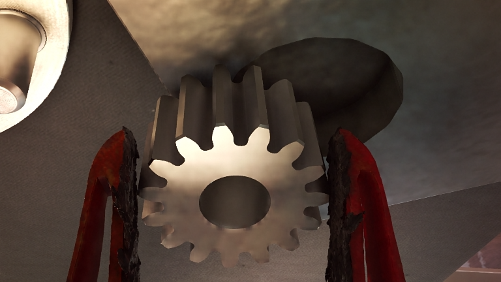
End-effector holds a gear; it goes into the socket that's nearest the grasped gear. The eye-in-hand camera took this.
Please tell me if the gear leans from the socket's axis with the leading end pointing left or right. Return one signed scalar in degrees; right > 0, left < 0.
-1
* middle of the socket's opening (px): (313, 105)
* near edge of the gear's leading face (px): (219, 63)
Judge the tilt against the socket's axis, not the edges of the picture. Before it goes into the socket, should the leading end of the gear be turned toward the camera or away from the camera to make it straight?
toward
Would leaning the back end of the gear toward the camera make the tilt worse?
Yes
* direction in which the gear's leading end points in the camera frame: [-0.05, -0.59, 0.81]
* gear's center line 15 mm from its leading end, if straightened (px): (234, 185)
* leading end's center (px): (232, 136)
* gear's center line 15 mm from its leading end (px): (233, 173)
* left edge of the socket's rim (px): (223, 116)
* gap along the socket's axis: 6 mm
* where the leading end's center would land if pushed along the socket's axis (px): (231, 118)
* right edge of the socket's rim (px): (404, 94)
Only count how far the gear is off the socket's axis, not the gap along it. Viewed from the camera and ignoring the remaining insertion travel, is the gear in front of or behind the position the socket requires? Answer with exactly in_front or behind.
behind
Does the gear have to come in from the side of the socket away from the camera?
Yes
